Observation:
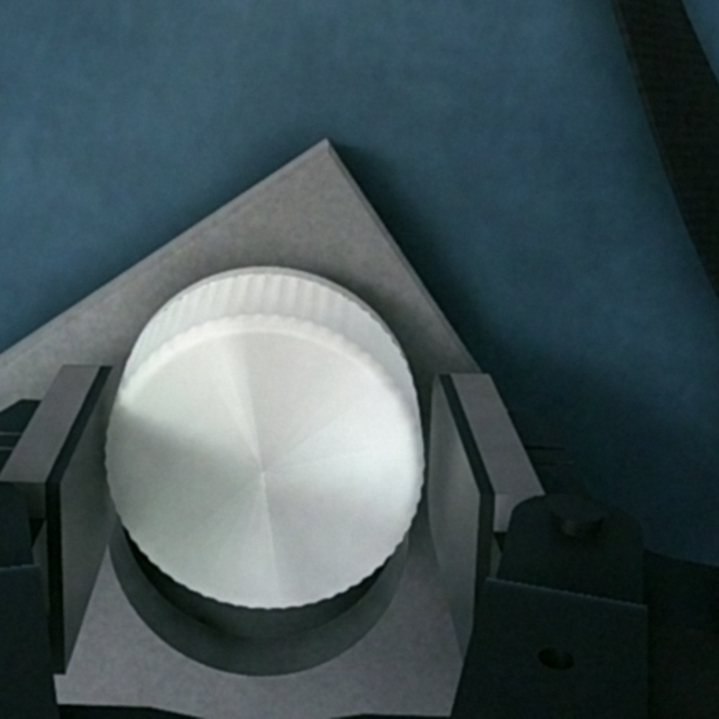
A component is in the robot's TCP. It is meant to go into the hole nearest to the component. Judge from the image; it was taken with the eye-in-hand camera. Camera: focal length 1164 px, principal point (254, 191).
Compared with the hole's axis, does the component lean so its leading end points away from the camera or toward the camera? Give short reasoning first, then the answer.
If it were straight, the component would be seen about 16° from end-on
It's seen about 25° from end-on
Its back end leans 25 - 16 = 9° away from the camera, so its leading end points toward the camera
Answer: Toward
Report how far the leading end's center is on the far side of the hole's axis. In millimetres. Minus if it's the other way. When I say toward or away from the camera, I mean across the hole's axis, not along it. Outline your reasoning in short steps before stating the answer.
Leading end at (268, 406), hole at (256, 531)
Gap along the axis ≈ 5.2 mm
Pushed straight in, it lands at (269, 395)
Its miss has a component of 135.8 px toward the camera
Scale that way ≈ 6.72 px/mm
Offset = 135.8 / 6.72 = 20.2 mm
Answer: -20.2
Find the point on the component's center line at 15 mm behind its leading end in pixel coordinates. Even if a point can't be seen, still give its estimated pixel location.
(265, 456)
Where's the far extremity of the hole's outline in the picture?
(244, 676)
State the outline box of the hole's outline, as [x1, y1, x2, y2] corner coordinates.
[106, 381, 408, 676]
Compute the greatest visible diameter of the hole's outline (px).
304 px
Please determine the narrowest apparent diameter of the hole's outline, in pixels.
291 px
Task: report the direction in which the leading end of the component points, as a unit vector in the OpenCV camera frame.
[0.04, -0.25, 0.97]
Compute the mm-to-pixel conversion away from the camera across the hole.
6.6
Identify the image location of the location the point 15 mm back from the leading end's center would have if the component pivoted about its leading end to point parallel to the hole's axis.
(266, 440)
